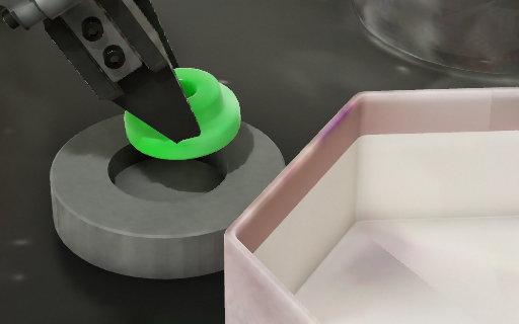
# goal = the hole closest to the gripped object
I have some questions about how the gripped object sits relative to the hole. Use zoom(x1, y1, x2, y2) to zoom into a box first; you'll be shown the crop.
zoom(50, 10, 300, 260)
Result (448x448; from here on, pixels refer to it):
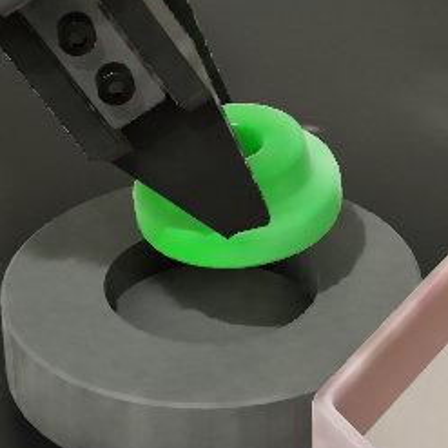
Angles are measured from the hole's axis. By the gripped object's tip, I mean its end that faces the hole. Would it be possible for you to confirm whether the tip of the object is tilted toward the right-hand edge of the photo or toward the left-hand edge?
It is tilted toward the right-hand edge.
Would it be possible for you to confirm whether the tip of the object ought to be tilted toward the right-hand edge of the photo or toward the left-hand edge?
It ought to be tilted toward the left-hand edge.
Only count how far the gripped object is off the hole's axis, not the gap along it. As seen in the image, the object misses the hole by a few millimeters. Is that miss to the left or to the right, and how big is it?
To the right, 4.8 mm
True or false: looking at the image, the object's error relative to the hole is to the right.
True
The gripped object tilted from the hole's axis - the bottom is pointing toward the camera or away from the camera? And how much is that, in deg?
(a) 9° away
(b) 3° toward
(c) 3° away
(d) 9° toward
c
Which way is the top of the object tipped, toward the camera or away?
toward
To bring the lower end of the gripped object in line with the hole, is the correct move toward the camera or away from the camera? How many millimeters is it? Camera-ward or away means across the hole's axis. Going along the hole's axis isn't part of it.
Away, 0.5 mm
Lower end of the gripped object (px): (239, 209)
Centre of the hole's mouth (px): (211, 281)
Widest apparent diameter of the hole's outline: 217 px
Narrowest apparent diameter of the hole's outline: 119 px
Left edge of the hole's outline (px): (103, 285)
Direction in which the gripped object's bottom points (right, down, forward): [0.06, 0.80, 0.59]
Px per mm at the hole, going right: 6.2
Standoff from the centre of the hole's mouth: 14.0 mm
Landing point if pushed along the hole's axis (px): (241, 282)
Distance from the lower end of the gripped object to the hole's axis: 4.8 mm
